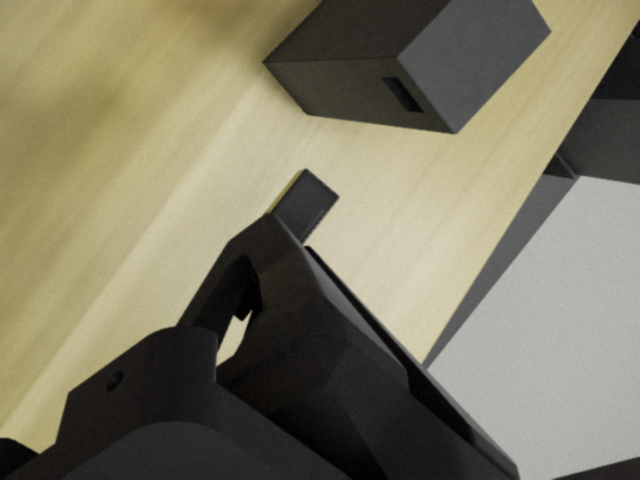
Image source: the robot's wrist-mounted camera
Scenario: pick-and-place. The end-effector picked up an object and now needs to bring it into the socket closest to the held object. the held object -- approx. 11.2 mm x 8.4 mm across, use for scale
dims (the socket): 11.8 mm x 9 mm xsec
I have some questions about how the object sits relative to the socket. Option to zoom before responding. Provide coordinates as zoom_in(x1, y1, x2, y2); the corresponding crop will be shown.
zoom_in(230, 50, 450, 270)
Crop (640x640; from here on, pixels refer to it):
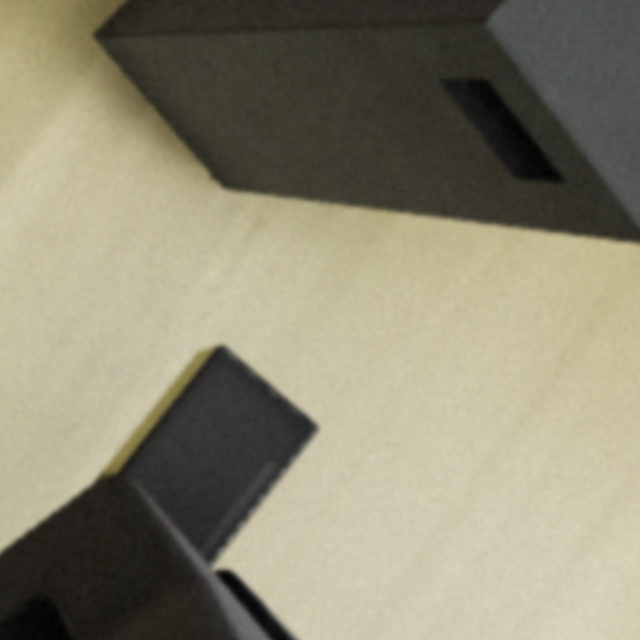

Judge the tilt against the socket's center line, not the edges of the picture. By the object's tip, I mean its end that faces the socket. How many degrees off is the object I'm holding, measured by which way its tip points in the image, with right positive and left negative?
-5°

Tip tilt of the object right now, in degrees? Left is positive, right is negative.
+5°

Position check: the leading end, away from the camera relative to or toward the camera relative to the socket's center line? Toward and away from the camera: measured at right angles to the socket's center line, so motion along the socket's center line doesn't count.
Away

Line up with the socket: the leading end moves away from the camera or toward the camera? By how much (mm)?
Toward, 3 mm

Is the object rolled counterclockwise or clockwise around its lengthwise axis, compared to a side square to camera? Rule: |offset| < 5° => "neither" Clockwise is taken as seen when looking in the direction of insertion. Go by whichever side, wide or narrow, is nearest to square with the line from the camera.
Clockwise

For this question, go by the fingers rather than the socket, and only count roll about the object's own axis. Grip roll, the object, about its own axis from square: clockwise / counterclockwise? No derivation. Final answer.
Counterclockwise

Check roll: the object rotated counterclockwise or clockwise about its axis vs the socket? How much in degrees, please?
Counterclockwise, 13°

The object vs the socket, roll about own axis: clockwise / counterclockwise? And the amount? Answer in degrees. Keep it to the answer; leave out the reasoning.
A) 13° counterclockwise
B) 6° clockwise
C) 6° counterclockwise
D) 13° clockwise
A

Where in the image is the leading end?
(260, 387)

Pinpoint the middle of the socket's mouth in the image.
(501, 130)

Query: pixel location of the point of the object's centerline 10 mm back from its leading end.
(188, 478)

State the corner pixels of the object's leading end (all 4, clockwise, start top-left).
(199, 348), (222, 341), (322, 427), (296, 430)

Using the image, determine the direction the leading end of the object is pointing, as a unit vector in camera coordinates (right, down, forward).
[0.61, -0.78, 0.14]

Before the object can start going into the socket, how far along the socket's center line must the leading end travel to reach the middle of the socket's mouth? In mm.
30 mm

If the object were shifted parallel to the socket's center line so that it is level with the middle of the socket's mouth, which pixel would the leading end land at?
(496, 140)

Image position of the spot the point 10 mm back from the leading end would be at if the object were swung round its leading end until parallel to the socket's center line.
(180, 471)
